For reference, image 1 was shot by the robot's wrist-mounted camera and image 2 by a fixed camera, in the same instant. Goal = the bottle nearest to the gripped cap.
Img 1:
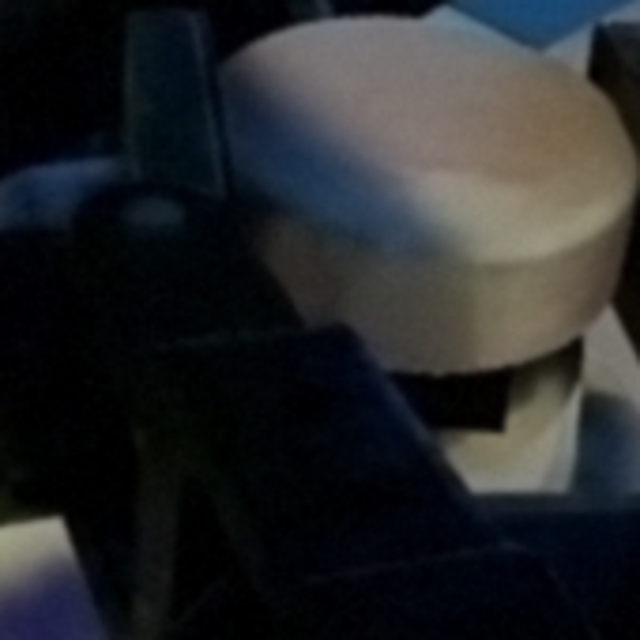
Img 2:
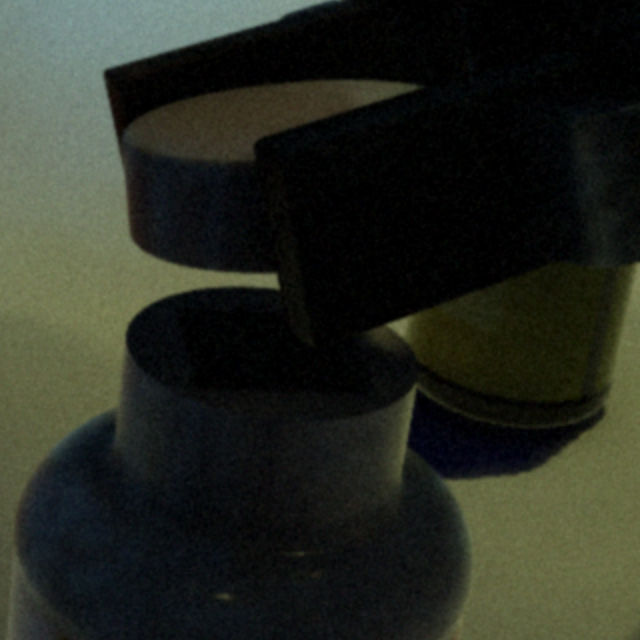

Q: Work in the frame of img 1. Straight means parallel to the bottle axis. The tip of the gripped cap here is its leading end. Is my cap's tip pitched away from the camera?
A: No.
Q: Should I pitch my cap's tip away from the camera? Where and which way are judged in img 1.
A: Yes.
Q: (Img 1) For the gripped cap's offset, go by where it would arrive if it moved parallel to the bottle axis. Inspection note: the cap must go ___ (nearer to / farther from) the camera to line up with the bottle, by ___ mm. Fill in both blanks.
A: Farther from, 1.7 mm
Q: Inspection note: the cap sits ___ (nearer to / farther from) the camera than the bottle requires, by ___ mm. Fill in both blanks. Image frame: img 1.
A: Nearer to, 1.7 mm
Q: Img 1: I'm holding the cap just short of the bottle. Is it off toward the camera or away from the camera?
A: It's off toward the camera.
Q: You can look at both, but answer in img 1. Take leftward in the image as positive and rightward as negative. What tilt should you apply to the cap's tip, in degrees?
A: -9°
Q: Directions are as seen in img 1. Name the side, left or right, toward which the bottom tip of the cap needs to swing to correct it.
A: right
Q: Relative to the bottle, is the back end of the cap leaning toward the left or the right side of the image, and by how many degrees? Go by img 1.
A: Toward the right side, 9 degrees
